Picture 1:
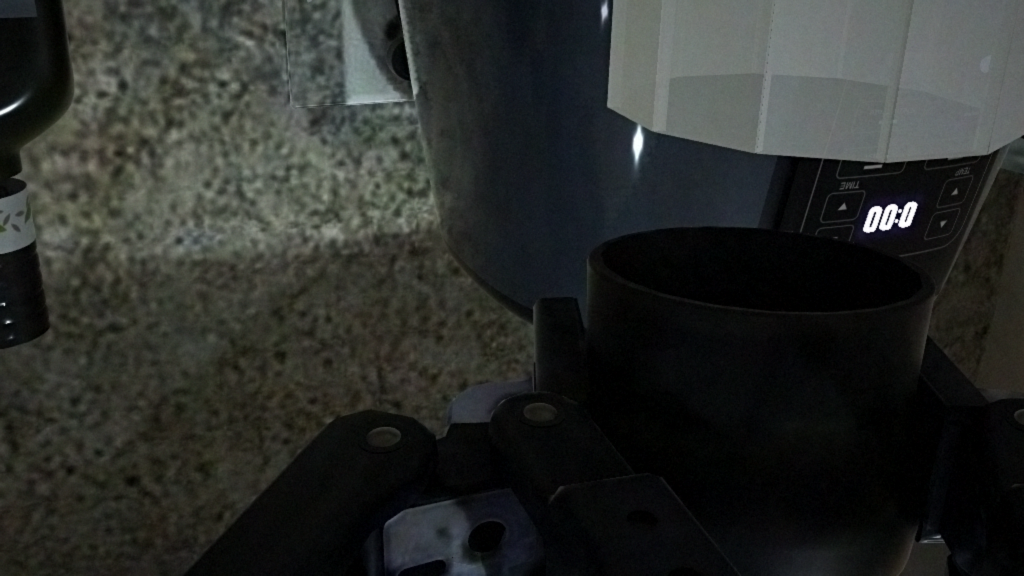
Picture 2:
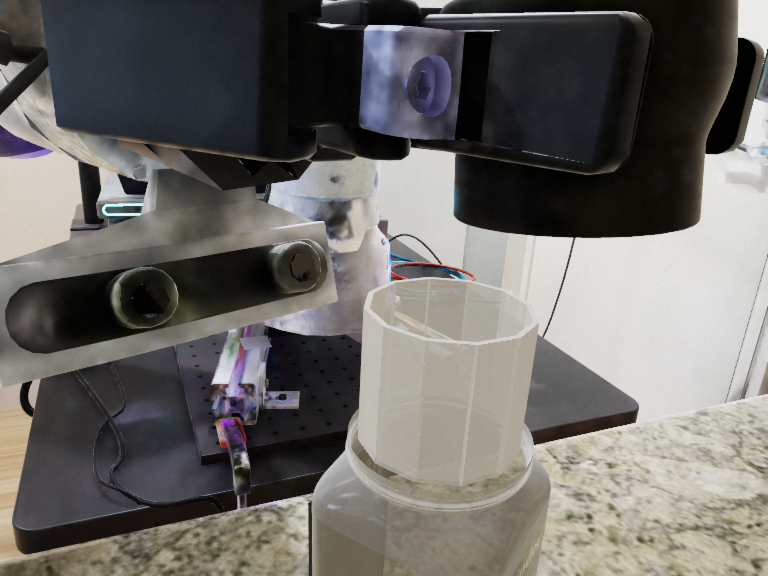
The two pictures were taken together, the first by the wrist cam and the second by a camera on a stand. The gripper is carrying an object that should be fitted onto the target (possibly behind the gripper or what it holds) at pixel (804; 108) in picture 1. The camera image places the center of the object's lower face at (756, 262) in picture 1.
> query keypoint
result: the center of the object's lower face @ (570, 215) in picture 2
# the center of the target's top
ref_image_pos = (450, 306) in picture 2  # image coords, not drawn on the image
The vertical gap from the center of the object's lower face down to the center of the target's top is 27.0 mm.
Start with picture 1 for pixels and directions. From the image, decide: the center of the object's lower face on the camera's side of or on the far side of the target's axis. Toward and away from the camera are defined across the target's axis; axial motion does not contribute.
far side
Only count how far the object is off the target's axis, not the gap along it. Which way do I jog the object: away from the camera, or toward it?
toward
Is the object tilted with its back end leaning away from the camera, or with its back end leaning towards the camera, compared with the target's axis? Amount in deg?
towards, 6°
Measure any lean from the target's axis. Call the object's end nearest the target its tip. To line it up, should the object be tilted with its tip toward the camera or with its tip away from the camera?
Tilt it 6° with its tip toward the camera.
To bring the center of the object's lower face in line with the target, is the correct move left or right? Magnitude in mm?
right, 3.2 mm
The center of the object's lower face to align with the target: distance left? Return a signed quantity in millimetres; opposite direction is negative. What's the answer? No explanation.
-3.2
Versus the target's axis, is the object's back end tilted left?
no
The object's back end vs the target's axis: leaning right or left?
right
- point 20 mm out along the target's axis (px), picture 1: (780, 284)
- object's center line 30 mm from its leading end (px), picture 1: (738, 458)
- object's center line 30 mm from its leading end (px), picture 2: (581, 55)
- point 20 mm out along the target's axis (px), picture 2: (458, 225)
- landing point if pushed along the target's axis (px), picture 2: (550, 338)
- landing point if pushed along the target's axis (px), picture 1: (781, 65)
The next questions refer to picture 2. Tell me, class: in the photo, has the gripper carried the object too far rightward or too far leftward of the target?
It has carried it too far rightward.
